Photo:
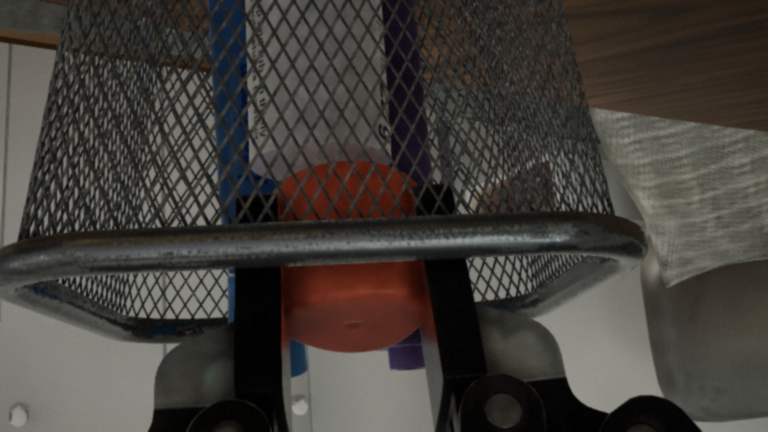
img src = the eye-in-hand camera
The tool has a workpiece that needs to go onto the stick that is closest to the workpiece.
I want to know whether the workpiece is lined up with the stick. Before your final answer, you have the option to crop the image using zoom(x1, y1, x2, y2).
zoom(190, 50, 540, 400)
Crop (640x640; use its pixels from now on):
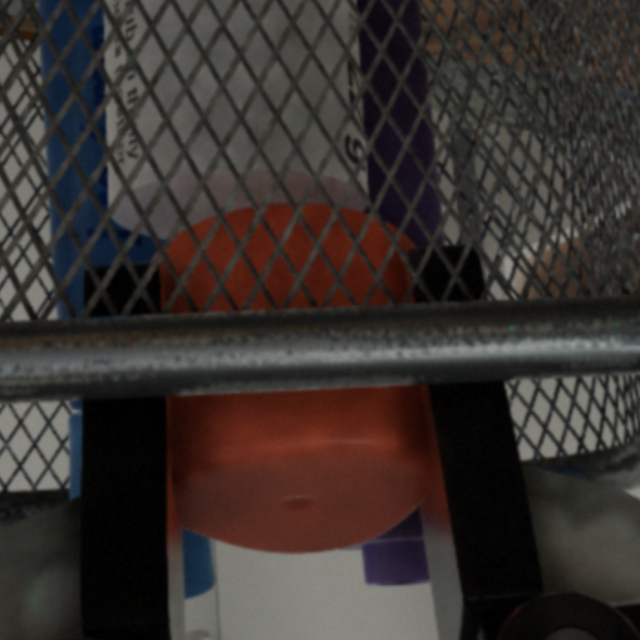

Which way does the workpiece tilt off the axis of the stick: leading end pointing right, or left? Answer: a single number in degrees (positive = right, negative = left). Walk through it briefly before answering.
Leading end at (284, 278)
20 mm back along its center line: (296, 460)
If it were straight, that would be at (294, 476)
The difference has a component of 1.7 px right
At about 10.43 px/mm, that's 1.7 / 10.43 = 0.2 mm
Its tail end leans asin(0.2 / 20) = 1° that way, so its leading end points left
Answer: -1

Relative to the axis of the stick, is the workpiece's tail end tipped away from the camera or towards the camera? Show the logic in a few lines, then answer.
If it were straight, the workpiece would be seen about 76° from end-on
It's seen about 59° from end-on
Its tail end leans 76 - 59 = 17° towards the camera, so its leading end points away from the camera
Answer: Towards

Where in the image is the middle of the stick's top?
(239, 210)

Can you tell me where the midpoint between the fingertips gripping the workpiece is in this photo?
(285, 314)

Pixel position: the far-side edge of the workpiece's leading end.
(286, 344)

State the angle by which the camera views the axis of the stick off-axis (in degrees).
74

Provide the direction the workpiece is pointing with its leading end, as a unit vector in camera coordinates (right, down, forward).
[-0.08, -0.87, 0.49]

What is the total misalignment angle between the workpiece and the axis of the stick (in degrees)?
17
